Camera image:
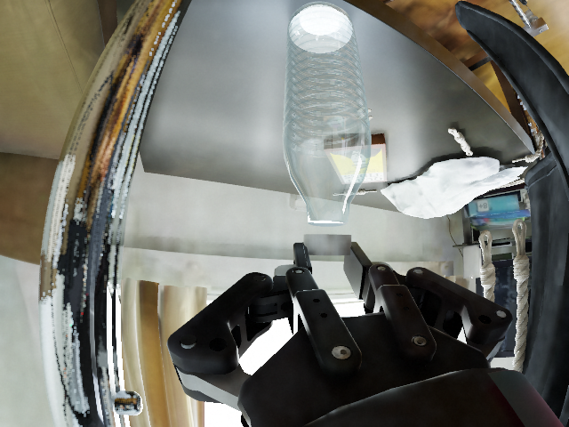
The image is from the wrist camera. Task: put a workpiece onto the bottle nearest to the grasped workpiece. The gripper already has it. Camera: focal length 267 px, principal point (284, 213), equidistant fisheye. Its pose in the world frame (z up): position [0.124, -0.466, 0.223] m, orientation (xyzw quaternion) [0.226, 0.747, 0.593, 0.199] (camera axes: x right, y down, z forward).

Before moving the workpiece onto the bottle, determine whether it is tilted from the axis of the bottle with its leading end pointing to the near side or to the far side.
Near side
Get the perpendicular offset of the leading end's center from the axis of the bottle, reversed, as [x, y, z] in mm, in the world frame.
[-0.5, -0.2, 0.0]
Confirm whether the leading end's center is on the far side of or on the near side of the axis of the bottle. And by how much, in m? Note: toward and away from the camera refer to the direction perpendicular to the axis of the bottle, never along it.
Unclear from this view: probably between 0.0070 m to the near side and 0.0070 m to the far side. A closer look or another angle would help.
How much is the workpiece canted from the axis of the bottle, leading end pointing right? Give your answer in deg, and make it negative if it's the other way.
1
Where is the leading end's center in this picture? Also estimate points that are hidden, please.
(327, 234)
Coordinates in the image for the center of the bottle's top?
(328, 223)
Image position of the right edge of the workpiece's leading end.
(351, 234)
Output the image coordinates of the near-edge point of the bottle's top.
(328, 219)
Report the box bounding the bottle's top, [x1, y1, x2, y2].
[307, 219, 348, 226]
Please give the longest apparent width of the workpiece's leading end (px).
48 px
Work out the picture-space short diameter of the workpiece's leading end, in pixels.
1 px
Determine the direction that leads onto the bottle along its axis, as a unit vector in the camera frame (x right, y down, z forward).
[0.03, -0.98, 0.22]
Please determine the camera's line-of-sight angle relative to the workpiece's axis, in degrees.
89°
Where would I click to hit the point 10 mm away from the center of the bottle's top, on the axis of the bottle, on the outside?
(328, 239)
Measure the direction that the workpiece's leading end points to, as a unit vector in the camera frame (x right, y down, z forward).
[0.02, -1.00, 0.10]
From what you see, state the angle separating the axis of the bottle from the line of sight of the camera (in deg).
79°
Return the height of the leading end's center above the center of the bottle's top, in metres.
0.0071 m
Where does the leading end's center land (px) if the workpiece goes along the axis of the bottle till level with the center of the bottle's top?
(327, 223)
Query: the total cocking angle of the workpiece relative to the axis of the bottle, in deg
7°
